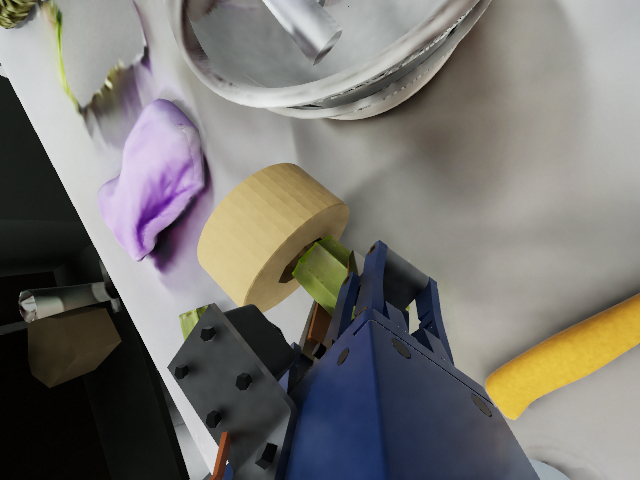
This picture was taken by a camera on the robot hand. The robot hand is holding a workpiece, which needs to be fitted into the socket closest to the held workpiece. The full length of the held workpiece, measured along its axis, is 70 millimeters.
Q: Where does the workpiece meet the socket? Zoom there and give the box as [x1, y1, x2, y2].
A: [260, 210, 370, 320]
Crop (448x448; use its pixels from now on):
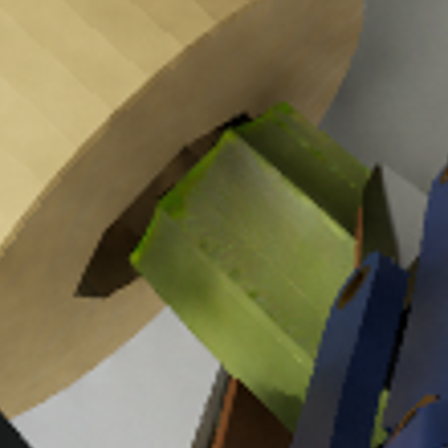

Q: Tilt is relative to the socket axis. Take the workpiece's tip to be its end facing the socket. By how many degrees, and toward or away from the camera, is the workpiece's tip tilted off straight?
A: 2.6 degrees, away from the camera.

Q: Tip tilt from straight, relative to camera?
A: 2.6° away from the camera.

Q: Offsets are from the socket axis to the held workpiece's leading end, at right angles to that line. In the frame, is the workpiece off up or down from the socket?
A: up

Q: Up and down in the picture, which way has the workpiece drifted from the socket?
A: Up

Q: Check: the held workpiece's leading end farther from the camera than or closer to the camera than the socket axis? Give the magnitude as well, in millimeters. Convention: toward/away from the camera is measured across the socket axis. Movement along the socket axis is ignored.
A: Can't tell exactly from this view: somewhere between 4.0 mm closer and 7.0 mm farther. A closer look or another angle would help.
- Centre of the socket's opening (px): (170, 212)
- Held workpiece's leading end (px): (212, 187)
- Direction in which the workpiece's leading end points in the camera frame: [-0.70, -0.64, 0.32]
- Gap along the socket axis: 1.6 mm
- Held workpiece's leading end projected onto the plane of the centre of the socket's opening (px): (206, 181)
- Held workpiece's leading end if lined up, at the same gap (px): (177, 218)
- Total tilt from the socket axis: 3.0°
